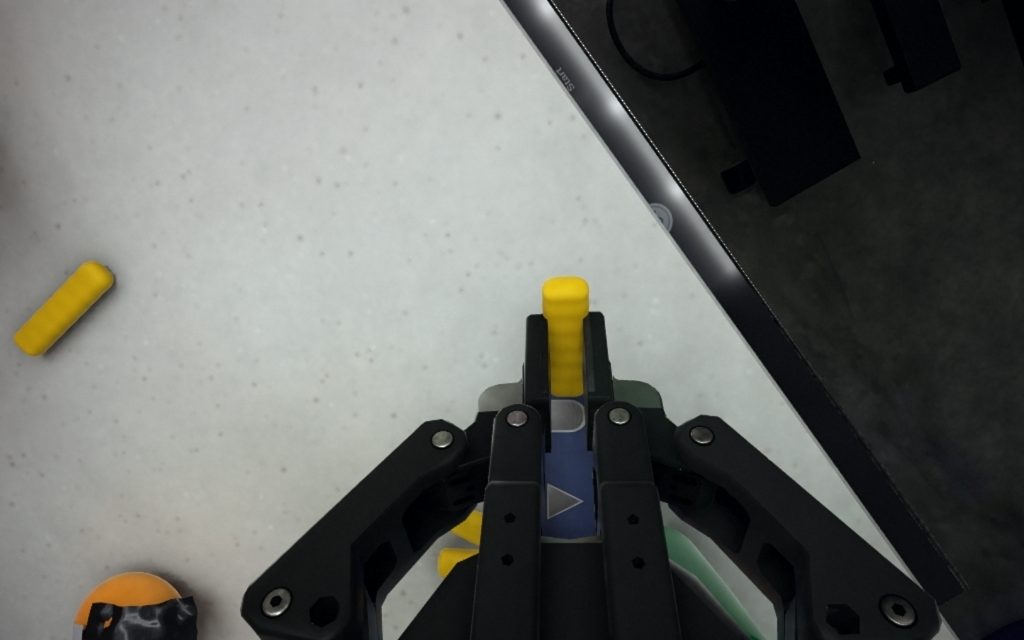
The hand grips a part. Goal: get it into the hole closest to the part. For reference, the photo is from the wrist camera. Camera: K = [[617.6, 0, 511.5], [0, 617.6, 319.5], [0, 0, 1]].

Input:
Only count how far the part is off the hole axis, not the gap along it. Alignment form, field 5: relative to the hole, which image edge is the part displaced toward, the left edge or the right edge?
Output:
Right edge

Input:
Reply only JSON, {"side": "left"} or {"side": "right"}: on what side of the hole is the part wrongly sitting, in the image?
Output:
{"side": "right"}

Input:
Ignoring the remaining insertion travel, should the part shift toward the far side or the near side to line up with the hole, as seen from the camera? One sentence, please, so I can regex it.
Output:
It should shift toward the near side.
